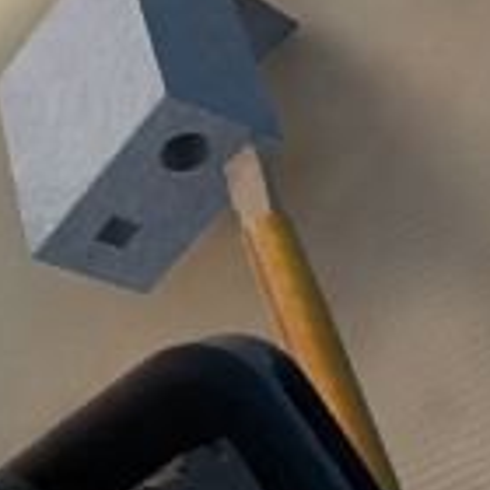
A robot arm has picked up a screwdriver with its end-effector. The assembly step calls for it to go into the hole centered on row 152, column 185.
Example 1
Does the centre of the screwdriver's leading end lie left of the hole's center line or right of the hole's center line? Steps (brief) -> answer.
Leading end at (239, 155), hole at (185, 152)
Gap along the axis ≈ 2.1 mm
Pushed straight in, it lands at (235, 145)
Its miss has a component of 49.8 px right
Scale that way ≈ 7.13 px/mm
Offset = 49.8 / 7.13 = 7.0 mm
Answer: right
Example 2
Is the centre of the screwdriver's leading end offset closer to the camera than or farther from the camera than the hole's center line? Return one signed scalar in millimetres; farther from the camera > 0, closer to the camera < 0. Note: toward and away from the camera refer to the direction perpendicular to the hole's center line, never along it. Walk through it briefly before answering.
Leading end at (239, 155), hole at (185, 152)
Gap along the axis ≈ 2.1 mm
Pushed straight in, it lands at (235, 145)
Its miss has a component of 8.5 px farther from the camera
Scale that way ≈ 5.06 px/mm
Offset = 8.5 / 5.06 = 1.7 mm
Answer: 1.7
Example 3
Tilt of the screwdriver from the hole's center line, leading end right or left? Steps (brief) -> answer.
Leading end at (239, 155)
50 mm back along its center line: (356, 424)
If it were straight, that would be at (332, 434)
The difference has a component of 25.9 px right
At about 8.28 px/mm, that's 25.9 / 8.28 = 3.1 mm
Its rear end leans asin(3.1 / 50) = 4° that way, so its leading end points left
Answer: left
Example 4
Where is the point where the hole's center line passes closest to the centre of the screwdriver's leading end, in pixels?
(189, 162)
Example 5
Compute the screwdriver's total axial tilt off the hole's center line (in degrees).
4°
